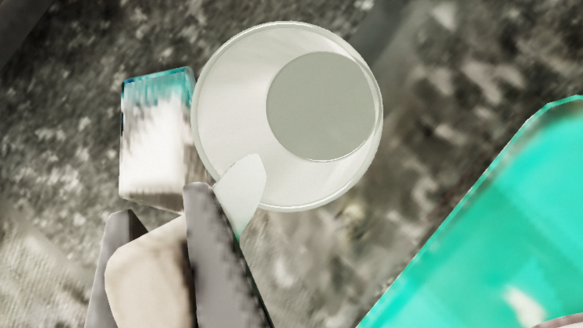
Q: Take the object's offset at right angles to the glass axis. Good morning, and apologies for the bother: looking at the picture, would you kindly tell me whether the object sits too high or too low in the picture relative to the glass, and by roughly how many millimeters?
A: Too low, by 17 mm

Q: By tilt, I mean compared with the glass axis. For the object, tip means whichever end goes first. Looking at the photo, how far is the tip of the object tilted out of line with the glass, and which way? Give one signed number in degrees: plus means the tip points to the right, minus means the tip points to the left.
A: -6.0°

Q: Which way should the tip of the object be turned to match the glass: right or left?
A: Right

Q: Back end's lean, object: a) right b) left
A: a

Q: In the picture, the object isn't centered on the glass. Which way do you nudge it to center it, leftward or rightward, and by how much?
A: Rightward, 8 mm

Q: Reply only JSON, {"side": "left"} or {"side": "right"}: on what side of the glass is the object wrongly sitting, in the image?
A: {"side": "left"}

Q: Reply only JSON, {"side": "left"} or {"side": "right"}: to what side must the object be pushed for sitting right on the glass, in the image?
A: {"side": "right"}

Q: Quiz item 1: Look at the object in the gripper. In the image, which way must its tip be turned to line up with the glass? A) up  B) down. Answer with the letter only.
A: A
